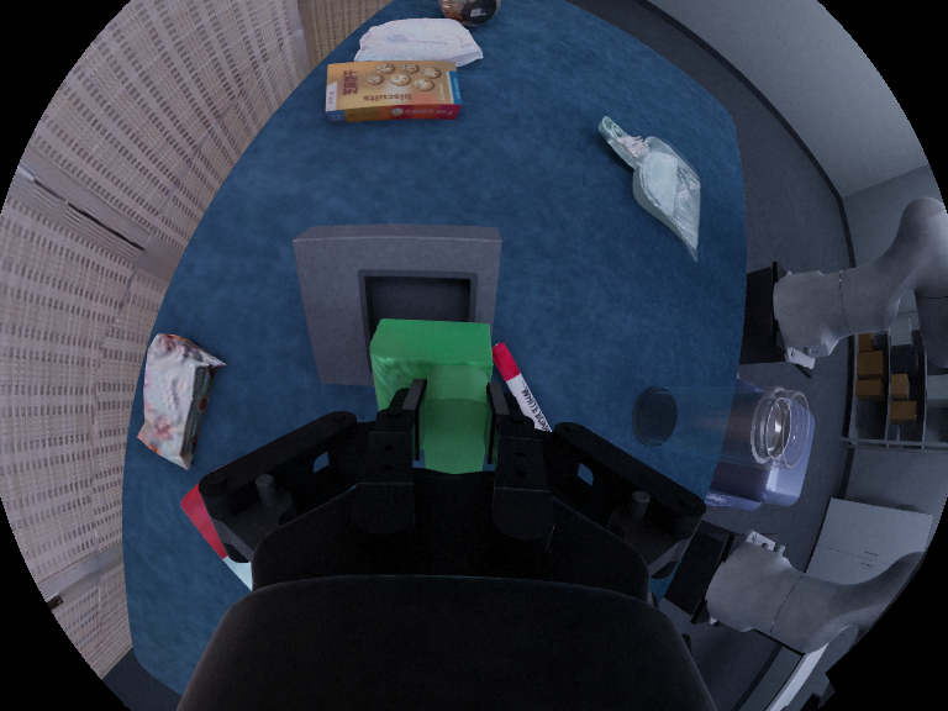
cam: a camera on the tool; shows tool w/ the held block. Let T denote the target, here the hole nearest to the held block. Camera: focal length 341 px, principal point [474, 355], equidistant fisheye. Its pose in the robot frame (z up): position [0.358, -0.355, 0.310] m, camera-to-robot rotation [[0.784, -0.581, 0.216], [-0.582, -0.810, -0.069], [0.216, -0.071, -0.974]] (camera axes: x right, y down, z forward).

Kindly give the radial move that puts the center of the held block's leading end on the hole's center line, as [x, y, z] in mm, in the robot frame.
[-3.6, 16.7, 7.1]
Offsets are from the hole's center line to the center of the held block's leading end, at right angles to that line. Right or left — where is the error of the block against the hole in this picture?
Right
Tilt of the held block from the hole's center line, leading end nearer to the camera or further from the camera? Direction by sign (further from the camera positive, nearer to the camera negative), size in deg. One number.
-0.3
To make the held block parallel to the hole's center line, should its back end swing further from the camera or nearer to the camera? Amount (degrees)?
Nearer, 0.3 degrees
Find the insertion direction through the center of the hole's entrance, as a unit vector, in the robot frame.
[0.49, 0.43, -0.76]
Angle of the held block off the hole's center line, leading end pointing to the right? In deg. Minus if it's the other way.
+0.7
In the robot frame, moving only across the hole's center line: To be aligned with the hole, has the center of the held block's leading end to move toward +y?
Yes
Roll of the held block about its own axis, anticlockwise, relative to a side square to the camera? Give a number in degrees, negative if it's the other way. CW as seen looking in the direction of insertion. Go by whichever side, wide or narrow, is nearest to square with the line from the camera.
+6.0
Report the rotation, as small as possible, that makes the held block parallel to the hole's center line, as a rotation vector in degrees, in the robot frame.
[0, 1, 0]
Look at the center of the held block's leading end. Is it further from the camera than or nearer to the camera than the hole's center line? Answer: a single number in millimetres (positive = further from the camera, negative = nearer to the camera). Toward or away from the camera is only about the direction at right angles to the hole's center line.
+12.2
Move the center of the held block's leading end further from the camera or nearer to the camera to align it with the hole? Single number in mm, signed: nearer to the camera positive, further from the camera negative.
+12.2
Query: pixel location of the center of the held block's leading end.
[434, 367]
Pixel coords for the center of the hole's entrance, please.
[417, 327]
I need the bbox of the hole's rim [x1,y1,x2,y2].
[364, 276, 471, 371]
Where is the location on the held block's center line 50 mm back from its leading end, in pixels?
[426, 430]
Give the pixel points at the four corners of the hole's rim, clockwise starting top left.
[364, 276], [471, 278], [465, 371], [374, 368]
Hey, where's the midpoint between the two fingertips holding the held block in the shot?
[455, 405]
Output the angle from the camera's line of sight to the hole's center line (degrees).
31.4 degrees
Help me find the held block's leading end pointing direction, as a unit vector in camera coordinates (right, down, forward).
[-0.01, -0.58, 0.81]
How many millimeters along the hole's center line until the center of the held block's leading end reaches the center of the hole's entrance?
21.8 mm
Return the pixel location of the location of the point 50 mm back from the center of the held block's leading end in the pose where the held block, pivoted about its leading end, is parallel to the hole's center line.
[427, 430]
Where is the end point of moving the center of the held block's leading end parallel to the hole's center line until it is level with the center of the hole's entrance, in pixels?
[436, 346]
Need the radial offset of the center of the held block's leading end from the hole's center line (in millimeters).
18.5 mm
